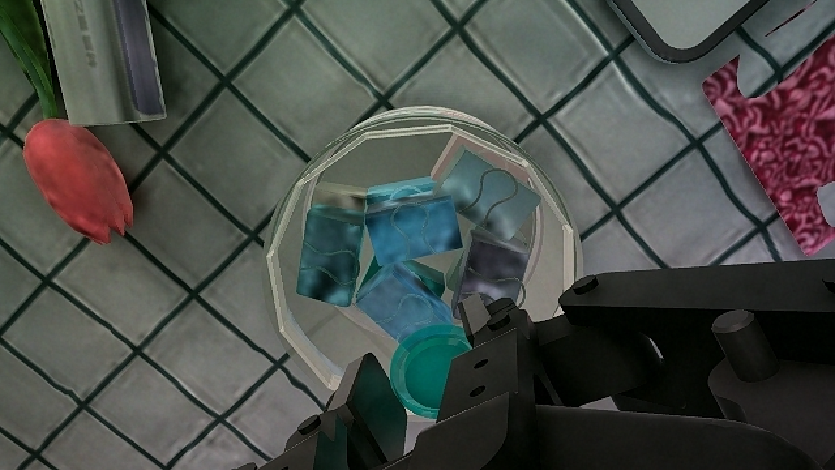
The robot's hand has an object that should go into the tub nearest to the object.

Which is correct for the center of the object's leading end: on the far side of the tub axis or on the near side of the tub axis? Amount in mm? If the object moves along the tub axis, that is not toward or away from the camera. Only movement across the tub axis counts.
far side, 21.3 mm
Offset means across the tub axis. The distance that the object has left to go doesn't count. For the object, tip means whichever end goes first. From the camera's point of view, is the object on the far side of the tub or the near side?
The far side
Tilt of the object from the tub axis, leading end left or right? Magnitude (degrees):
left, 6°
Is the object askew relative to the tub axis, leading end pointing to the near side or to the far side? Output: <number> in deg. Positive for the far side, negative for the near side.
-2
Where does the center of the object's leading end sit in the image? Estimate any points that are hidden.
(439,367)
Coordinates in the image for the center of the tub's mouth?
(422,282)
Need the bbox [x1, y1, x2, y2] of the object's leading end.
[389, 321, 488, 409]
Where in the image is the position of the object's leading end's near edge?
(438,321)
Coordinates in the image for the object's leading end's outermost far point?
(440,409)
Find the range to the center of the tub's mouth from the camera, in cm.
17.1 cm
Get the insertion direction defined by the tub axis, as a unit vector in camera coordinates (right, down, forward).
[0.01, -0.28, 0.96]
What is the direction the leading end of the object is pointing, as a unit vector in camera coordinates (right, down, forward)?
[-0.10, -0.31, 0.94]
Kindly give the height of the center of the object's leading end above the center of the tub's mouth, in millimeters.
14.0 mm
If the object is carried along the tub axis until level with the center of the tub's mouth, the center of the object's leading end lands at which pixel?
(438,344)
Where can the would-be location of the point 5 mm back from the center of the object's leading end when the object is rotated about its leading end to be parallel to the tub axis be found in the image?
(440,375)
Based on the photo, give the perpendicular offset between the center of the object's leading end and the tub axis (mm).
21.7 mm
